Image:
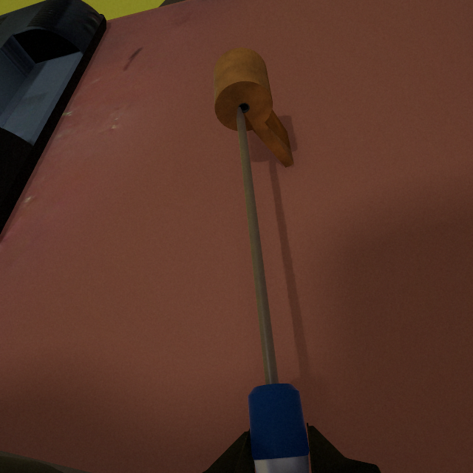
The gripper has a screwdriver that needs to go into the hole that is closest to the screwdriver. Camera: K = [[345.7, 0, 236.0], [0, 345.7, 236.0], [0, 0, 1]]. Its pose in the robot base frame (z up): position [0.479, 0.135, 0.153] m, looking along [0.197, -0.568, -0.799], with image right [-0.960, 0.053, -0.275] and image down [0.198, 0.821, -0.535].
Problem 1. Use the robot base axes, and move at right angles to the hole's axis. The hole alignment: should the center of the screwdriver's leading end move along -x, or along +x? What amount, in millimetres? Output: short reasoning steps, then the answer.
Move right ≈ 2.2 mm, along [-0.98, 0.00, -0.18]
Move farther from the camera ≈ 0.2 mm, along [0.18, 0.00, -0.98]
x: 2.2 × -0.98 + 0.2 × 0.18 = -2.1 mm
Answer: 2.1 mm -x
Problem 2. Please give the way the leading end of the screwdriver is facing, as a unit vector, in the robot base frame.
[0.01, -1.00, 0.05]
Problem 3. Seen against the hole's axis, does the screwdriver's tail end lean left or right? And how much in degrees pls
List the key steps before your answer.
Leading end at (239, 108)
50 mm back along its center line: (248, 185)
If it were straight, that would be at (246, 181)
The difference has a component of 1.9 px right
At about 2.39 px/mm, that's 1.9 / 2.39 = 0.8 mm
Its tail end leans asin(0.8 / 50) = 1° that way, so its leading end points left
Answer: 1° right
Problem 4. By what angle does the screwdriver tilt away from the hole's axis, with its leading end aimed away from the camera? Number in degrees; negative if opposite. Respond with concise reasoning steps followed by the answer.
If it were straight, the screwdriver would be seen about 35° from end-on
It's seen about 38° from end-on
Its tail end leans 38 - 35 = 3° farther from the camera, so its leading end points closer to the camera
Answer: -3
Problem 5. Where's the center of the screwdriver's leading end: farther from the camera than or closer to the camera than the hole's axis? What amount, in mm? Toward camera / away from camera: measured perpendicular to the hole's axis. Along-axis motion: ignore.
0.2 mm closer
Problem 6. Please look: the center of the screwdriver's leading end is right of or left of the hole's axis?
left
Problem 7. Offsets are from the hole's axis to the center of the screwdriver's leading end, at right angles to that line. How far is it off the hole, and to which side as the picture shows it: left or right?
2.2 mm to the left
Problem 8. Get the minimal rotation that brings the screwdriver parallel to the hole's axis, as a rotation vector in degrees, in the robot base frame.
[3, 0, 0]
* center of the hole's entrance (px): (243, 107)
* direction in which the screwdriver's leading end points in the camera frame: [-0.07, -0.85, 0.53]
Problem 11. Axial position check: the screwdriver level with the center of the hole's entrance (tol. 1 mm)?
yes
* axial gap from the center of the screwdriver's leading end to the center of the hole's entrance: 0.2 mm
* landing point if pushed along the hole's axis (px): (239, 108)
